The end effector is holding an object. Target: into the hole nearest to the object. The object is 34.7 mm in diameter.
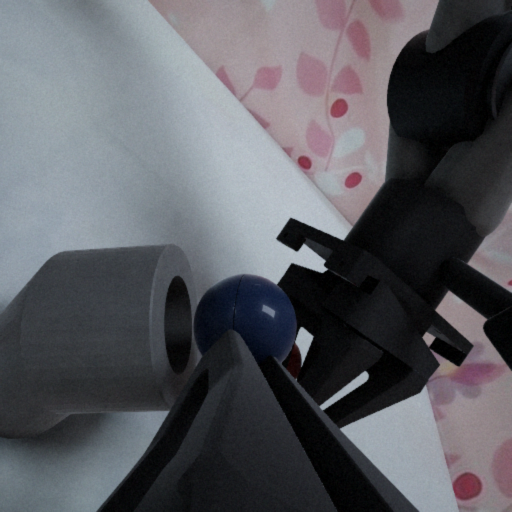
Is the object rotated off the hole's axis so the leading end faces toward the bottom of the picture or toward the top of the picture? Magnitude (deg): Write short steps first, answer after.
Leading end at (196, 323)
30 mm back along its center line: (282, 326)
If it were straight, that would be at (282, 318)
The difference has a component of 7.3 px toward the bottom of the picture
At about 3.01 px/mm, that's 7.3 / 3.01 = 2.4 mm
Its tail end leans asin(2.4 / 30) = 5° that way, so its leading end points toward the top of the picture
So: 5° up
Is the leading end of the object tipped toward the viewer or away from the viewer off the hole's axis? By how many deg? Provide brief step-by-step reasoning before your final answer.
If it were straight, the object would be seen about 76° from end-on
It's seen about 71° from end-on
Its tail end leans 76 - 71 = 5° toward the viewer, so its leading end points away from the viewer
So: 5° away
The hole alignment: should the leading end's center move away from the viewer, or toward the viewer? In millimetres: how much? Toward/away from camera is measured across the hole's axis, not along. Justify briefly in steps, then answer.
Leading end at (196, 323), hole at (179, 324)
Gap along the axis ≈ 7.7 mm
Pushed straight in, it lands at (174, 324)
Its miss has a component of 5.1 px toward the viewer
Scale that way ≈ 0.81 px/mm
Offset = 5.1 / 0.81 = 6.3 mm
So: 6.3 mm away
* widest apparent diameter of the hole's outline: 99 px
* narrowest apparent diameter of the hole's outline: 28 px
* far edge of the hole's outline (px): (192, 323)
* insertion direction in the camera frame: [-0.99, 0.06, 0.08]
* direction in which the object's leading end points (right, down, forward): [-0.98, 0.00, 0.18]
